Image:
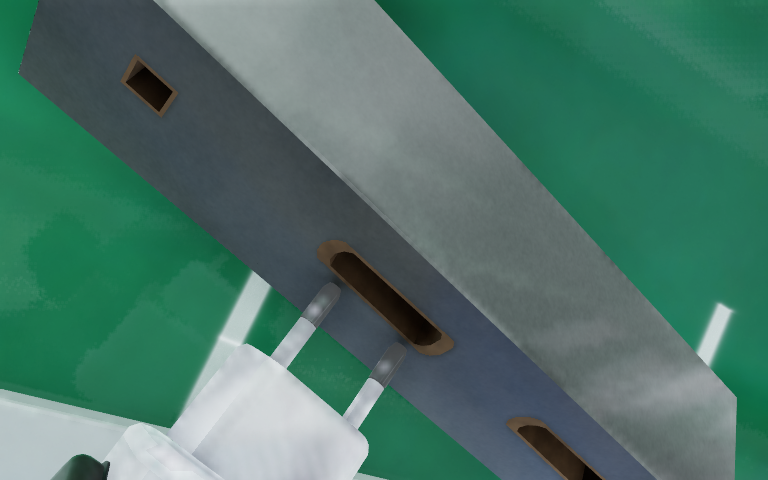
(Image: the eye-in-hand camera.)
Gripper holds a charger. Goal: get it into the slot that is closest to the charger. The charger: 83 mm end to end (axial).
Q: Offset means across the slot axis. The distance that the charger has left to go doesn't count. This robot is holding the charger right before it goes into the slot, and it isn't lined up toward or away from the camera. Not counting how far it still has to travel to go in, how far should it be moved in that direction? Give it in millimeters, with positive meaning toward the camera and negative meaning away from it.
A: +6.7 mm
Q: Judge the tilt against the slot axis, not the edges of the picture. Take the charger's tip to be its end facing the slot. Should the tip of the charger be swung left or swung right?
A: It should be swung left.
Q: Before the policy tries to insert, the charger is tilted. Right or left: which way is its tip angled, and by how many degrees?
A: Right, 7 degrees
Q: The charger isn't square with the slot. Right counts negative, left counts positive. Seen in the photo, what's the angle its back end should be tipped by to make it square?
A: -7°
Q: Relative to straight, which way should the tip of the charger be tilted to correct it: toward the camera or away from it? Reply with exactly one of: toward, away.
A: away
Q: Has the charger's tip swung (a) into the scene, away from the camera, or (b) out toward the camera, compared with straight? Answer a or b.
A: b
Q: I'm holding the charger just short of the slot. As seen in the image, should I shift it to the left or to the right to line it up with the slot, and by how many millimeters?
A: To the right, 1.5 mm
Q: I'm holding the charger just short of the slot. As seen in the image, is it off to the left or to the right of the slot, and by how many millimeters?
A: To the left, 1.5 mm
